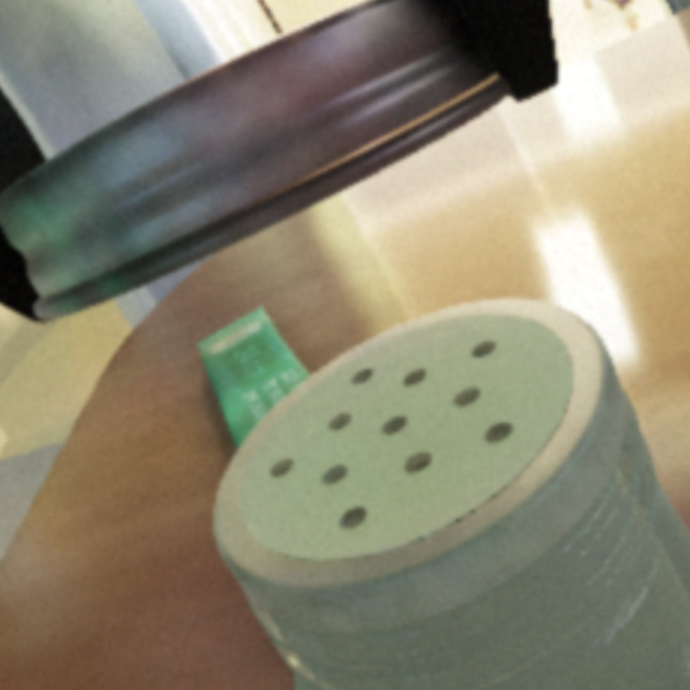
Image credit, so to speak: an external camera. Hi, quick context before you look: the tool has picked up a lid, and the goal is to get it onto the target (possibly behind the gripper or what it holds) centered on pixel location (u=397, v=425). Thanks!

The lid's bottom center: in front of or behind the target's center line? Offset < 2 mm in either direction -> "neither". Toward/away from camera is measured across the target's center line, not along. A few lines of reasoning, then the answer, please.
Bottom at (278,200), target at (397,425)
Gap along the axis ≈ 21.7 mm
Pushed straight on, it lands at (391,402)
Its miss has a component of 22.8 px away from the viewer
Scale that way ≈ 5.44 px/mm
Offset = 22.8 / 5.44 = 4.2 mm
Final answer: behind

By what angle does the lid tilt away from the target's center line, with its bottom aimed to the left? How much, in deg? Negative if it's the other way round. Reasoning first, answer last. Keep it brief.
Bottom at (278,200)
10 mm back along its center line: (223,92)
If it were straight, that would be at (215,98)
The difference has a component of 10.0 px to the right
At about 11.99 px/mm, that's 10.0 / 11.99 = 0.8 mm
Its top leans asin(0.8 / 10) = 5° that way, so its bottom points to the left
Final answer: 5

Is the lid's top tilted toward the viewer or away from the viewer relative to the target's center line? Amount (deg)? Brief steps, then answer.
If it were straight, the lid would be seen about 75° from end-on
It's seen about 86° from end-on
Its top leans 86 - 75 = 11° away from the viewer, so its bottom points toward the viewer
Final answer: away, 11°
